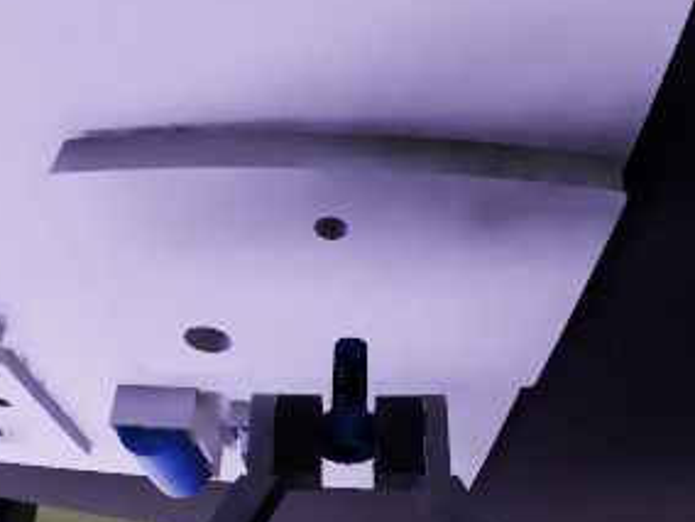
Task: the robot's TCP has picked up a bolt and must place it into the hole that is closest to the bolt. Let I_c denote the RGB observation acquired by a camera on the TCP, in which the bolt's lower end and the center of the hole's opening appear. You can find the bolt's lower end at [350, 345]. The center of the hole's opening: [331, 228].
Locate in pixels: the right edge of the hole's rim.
[348, 230]

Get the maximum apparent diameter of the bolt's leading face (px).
34

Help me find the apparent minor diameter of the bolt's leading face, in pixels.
20

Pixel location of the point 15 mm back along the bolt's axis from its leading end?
[349, 400]

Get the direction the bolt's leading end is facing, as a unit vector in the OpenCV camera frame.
[-0.01, -0.83, 0.55]

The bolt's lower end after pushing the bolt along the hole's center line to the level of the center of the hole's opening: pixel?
[357, 235]

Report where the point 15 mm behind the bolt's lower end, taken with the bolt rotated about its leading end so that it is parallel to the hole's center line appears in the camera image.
[347, 403]

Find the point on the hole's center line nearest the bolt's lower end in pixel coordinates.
[321, 339]

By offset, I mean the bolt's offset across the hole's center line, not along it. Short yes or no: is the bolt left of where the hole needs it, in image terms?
No

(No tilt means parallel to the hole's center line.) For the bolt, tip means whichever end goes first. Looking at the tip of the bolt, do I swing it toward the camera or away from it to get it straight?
Toward

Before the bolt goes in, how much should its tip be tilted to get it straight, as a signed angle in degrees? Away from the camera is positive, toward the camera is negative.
-5°

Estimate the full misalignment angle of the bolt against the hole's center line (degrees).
5

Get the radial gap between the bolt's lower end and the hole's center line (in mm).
7.3
